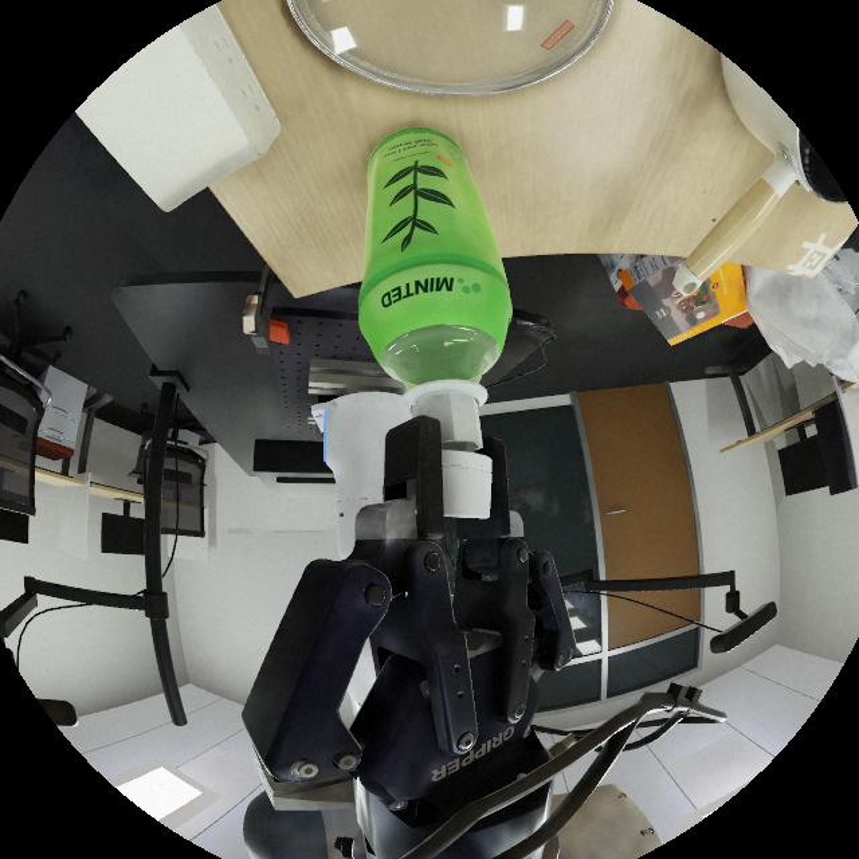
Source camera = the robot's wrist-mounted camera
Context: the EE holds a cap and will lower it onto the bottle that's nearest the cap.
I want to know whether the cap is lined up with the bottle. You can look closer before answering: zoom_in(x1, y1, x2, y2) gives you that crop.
zoom_in(390, 410, 530, 550)
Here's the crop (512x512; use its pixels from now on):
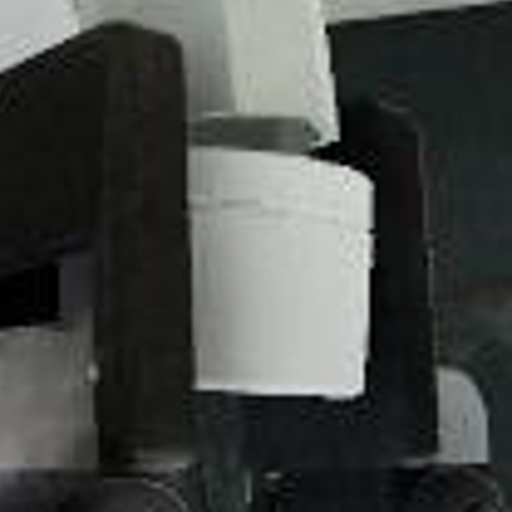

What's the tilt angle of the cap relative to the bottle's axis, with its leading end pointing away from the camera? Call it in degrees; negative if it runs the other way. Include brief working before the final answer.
If it were straight, the cap would be seen about 78° from end-on
It's seen about 80° from end-on
Its tail end leans 80 - 78 = 2° further from the camera, so its leading end points nearer to the camera
=> -2
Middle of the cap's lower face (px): [216, 175]
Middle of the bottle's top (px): [215, 146]
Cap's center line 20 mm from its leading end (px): [204, 382]
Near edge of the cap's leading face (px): [212, 144]
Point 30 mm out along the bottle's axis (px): [244, 455]
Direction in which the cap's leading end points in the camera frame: [0.06, -0.97, 0.25]
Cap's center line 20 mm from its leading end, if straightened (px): [236, 381]
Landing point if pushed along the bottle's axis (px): [213, 146]
